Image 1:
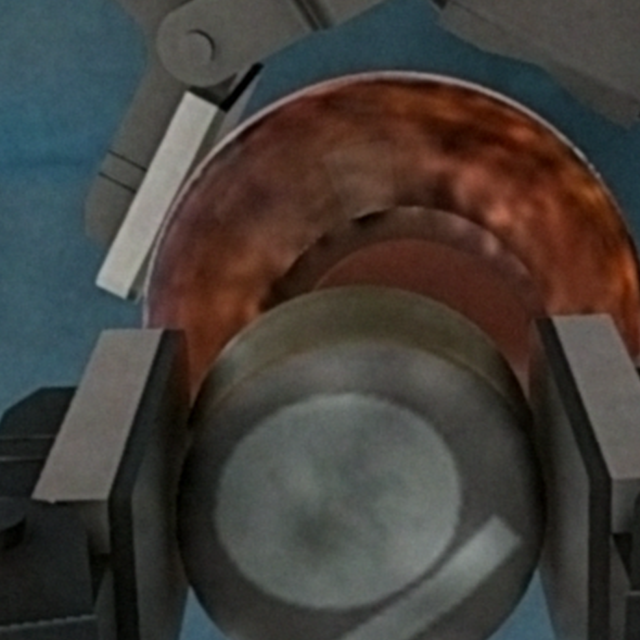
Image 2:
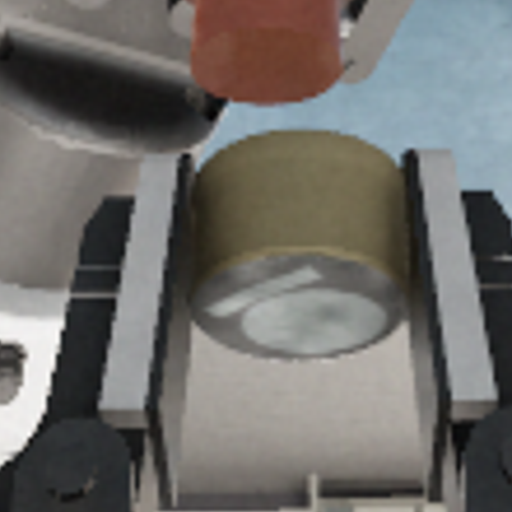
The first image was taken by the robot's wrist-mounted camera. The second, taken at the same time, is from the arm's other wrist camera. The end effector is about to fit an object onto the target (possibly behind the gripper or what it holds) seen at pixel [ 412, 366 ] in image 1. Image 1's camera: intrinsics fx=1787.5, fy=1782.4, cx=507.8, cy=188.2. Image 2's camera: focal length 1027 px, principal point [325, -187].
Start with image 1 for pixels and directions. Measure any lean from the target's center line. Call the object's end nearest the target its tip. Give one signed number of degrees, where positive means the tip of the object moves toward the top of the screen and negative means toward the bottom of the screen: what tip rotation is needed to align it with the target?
-8
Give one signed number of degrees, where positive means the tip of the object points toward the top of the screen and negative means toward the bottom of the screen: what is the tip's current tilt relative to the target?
8
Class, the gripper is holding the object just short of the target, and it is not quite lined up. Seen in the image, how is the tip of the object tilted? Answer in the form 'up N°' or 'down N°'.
up 8°
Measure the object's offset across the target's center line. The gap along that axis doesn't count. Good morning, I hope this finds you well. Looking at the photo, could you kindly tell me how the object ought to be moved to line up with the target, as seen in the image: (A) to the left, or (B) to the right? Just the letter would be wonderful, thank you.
B
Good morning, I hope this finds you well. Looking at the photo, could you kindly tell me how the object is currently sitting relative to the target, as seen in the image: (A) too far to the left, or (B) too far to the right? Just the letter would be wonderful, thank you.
A
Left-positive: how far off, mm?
5 mm
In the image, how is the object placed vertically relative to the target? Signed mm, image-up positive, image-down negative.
-6 mm
